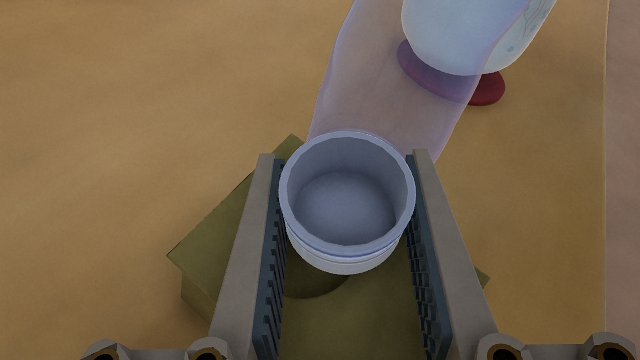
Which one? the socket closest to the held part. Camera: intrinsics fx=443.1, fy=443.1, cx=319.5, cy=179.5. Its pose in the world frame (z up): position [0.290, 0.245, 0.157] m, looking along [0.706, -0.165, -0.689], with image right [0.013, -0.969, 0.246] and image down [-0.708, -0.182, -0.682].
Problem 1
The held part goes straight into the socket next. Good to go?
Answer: No. Shift the held part 12.0 mm left and 1.7 mm toward the camera. Then push it straight in.
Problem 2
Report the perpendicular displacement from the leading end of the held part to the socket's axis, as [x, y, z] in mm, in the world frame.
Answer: [-1.4, 11.6, -3.3]
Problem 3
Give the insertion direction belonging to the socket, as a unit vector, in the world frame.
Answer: [0.31, -0.22, -0.92]
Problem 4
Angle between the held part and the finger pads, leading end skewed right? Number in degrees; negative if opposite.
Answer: -2
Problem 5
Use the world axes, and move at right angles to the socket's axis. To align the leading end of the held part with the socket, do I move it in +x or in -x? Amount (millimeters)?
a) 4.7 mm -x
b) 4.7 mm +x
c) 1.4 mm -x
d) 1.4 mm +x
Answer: c
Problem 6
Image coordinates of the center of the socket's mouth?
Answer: (302, 238)
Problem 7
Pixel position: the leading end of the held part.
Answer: (343, 219)
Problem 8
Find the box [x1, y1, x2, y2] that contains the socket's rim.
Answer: [243, 185, 362, 298]
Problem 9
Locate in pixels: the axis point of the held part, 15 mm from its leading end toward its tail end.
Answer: (345, 197)
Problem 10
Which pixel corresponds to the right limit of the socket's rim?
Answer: (362, 240)
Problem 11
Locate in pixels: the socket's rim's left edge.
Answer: (243, 236)
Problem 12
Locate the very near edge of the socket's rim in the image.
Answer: (299, 299)
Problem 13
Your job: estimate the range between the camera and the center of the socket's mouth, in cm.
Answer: 14.0 cm
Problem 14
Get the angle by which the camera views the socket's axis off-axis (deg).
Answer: 19
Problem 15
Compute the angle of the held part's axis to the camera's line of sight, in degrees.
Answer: 22
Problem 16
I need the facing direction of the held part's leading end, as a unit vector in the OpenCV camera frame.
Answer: [0.00, 0.46, 0.89]
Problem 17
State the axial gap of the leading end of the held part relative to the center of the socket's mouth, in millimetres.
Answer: 12.7
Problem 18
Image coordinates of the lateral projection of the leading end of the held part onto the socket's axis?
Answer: (301, 224)
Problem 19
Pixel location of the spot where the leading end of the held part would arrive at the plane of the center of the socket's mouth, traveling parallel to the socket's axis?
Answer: (341, 234)
